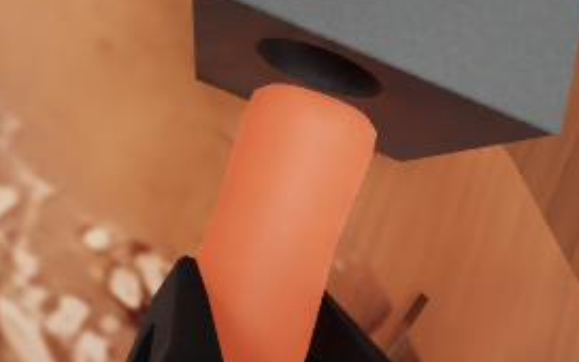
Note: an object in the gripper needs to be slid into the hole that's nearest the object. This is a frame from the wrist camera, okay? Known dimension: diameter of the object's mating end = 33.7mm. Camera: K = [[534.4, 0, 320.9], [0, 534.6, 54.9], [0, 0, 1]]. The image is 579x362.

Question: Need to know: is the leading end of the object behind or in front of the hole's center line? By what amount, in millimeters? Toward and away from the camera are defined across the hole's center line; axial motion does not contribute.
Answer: 1.6 mm behind
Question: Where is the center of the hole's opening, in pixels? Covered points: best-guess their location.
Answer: x=318, y=69
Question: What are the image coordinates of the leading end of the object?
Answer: x=317, y=106
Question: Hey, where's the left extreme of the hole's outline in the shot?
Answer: x=254, y=46
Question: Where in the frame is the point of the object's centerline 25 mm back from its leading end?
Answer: x=284, y=202
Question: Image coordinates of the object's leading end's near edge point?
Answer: x=323, y=92
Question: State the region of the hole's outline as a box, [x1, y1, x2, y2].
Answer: [254, 37, 382, 97]
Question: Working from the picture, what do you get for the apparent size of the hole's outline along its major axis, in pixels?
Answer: 135
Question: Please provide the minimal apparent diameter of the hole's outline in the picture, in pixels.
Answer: 39
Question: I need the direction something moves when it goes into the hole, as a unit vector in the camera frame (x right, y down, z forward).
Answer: [0.34, -0.89, 0.31]
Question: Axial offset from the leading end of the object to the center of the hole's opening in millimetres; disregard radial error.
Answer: 8.7 mm
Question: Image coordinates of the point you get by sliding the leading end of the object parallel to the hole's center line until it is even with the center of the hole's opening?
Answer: x=328, y=75
